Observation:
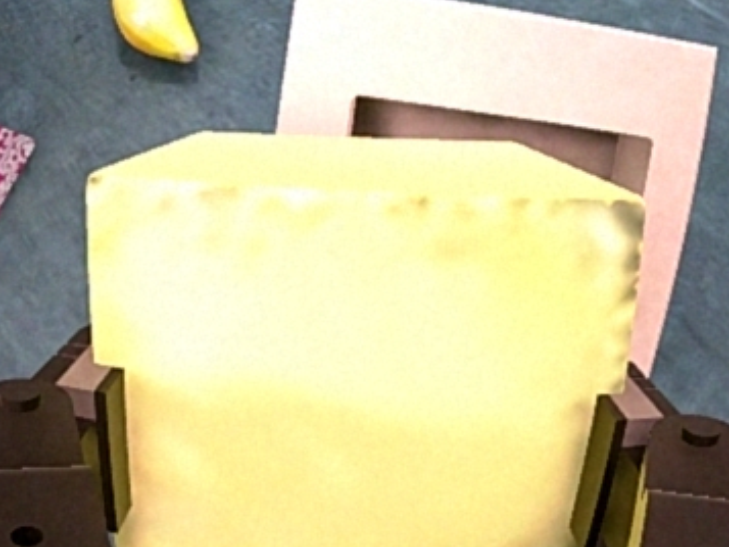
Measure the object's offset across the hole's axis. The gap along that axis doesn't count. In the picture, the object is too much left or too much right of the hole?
Too much left

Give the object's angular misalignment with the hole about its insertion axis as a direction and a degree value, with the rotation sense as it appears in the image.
anticlockwise 6 deg

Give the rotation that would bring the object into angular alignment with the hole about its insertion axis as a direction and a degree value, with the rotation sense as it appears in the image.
clockwise 6 deg

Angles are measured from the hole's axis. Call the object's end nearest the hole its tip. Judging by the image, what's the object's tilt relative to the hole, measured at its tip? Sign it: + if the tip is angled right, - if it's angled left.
-3°

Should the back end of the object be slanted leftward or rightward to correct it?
It should be slanted leftward.
